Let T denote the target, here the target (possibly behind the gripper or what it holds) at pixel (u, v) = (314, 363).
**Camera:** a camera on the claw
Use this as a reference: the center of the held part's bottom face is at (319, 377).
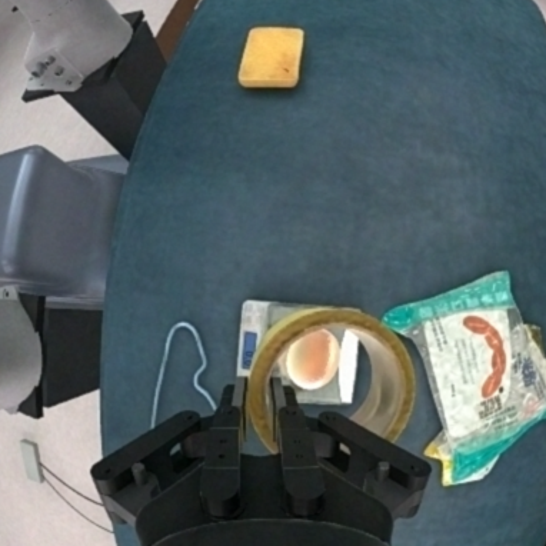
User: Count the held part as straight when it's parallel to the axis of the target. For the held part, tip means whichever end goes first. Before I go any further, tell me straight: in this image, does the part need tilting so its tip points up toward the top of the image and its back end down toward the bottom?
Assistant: No
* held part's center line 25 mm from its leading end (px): (327, 385)
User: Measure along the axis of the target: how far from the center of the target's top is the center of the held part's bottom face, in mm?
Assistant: Unclear from nearly end-on: probably 30 to 60 mm. A look from the side would help.
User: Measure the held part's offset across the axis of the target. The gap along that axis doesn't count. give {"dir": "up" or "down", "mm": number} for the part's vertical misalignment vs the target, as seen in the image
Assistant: {"dir": "down", "mm": 3.3}
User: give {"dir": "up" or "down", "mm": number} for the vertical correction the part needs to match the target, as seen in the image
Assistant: {"dir": "up", "mm": 3.3}
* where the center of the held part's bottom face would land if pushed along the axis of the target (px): (315, 367)
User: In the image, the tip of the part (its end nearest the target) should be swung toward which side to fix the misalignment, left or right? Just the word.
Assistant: right
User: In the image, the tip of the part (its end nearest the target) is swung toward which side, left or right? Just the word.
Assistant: left
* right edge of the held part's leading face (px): (384, 374)
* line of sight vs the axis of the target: 8.8°
